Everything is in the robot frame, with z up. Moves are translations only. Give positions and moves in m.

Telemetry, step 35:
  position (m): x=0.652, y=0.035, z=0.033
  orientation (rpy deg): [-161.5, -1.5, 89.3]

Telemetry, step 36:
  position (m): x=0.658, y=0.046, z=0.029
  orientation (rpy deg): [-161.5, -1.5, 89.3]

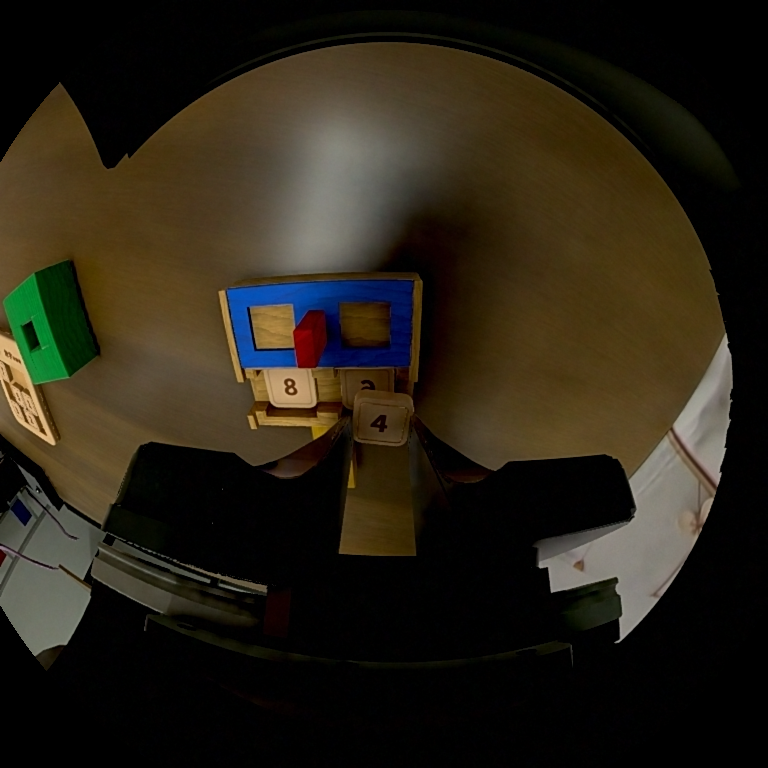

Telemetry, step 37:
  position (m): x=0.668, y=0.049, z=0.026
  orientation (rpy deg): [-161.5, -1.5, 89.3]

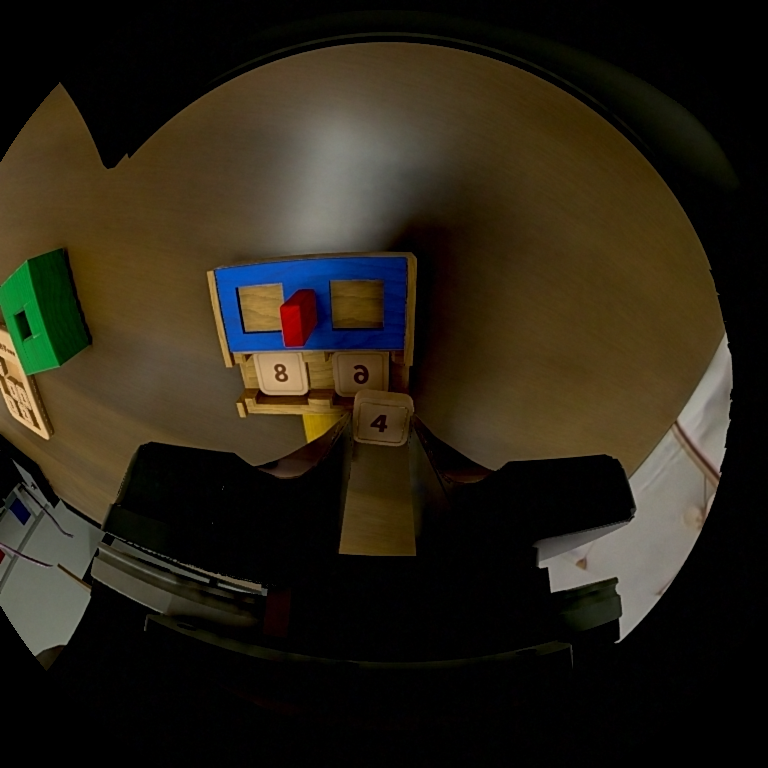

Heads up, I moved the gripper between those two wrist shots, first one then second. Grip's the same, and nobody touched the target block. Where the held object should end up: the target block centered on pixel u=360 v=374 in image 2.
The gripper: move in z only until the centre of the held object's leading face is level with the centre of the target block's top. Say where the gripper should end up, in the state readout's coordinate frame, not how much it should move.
x=0.668, y=0.049, z=0.016
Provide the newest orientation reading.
[-161.5, -1.5, 89.3]
